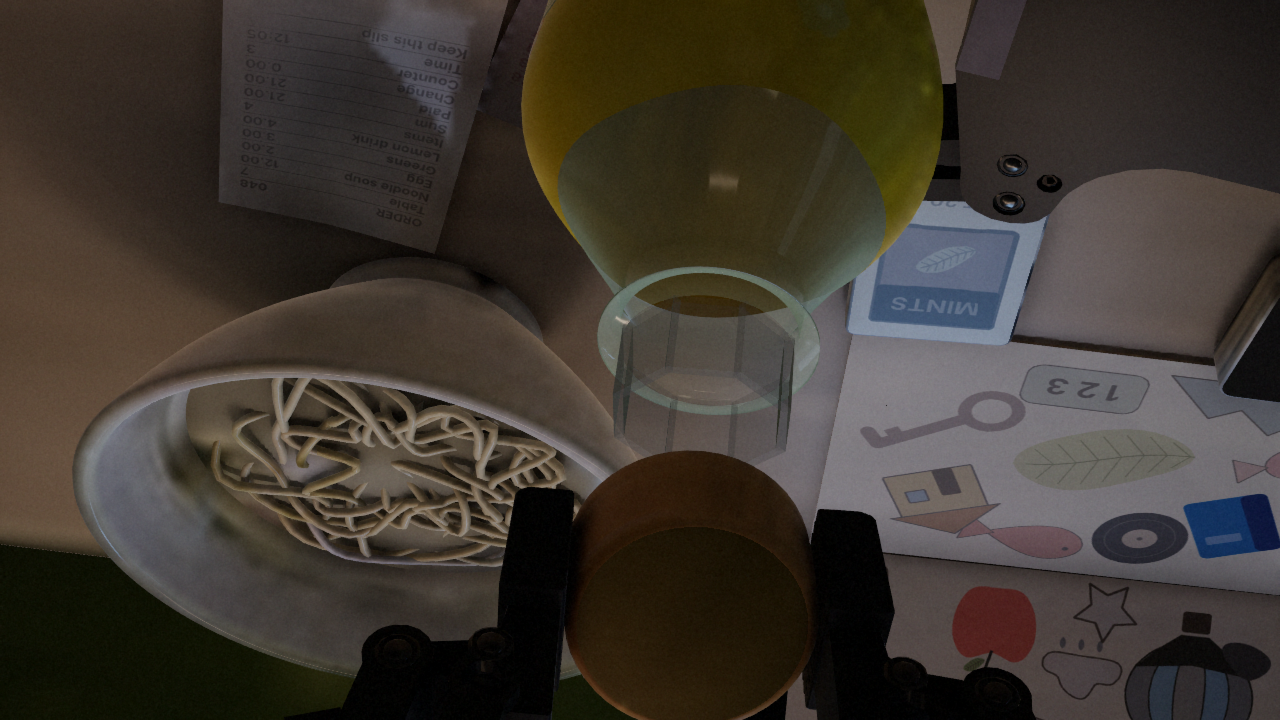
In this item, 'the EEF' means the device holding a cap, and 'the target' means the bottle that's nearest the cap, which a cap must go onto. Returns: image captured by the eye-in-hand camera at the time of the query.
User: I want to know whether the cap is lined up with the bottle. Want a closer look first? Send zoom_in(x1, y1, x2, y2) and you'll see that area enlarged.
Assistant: zoom_in(470, 270, 920, 720)
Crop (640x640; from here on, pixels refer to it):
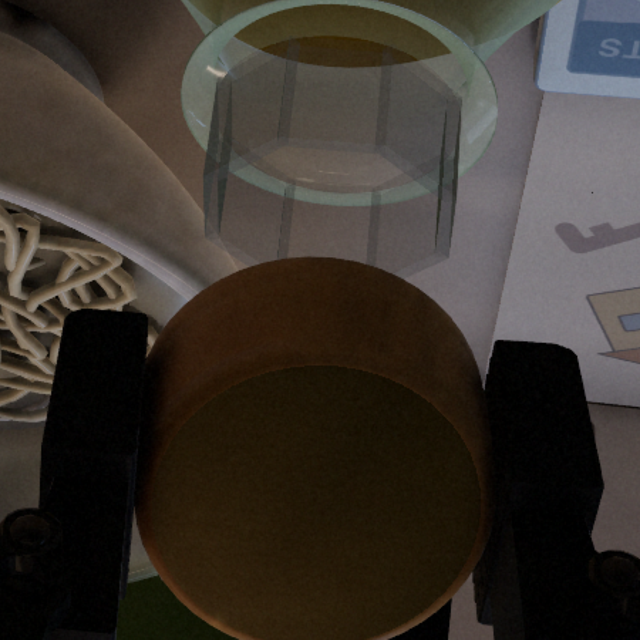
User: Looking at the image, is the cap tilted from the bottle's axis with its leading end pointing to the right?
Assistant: no
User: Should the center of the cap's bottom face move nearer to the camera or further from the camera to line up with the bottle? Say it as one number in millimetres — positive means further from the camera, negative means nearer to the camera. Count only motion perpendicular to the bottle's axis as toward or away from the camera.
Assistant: 0
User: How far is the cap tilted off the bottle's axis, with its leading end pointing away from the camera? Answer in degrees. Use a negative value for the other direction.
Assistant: 29
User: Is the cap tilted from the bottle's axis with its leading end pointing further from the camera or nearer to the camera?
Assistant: further
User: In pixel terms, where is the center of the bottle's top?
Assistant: (328, 218)
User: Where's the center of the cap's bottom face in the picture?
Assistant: (309, 410)
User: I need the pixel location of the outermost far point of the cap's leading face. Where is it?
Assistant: (303, 557)
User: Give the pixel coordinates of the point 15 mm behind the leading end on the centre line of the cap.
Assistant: (315, 501)
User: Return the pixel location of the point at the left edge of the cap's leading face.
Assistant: (136, 399)
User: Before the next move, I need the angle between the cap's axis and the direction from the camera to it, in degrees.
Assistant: 30°
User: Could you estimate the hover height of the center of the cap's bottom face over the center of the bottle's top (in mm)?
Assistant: 21 mm
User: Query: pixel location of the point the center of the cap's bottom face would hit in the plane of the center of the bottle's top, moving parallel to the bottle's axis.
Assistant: (328, 220)
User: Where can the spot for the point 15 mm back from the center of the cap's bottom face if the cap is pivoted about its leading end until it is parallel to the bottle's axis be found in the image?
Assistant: (294, 560)
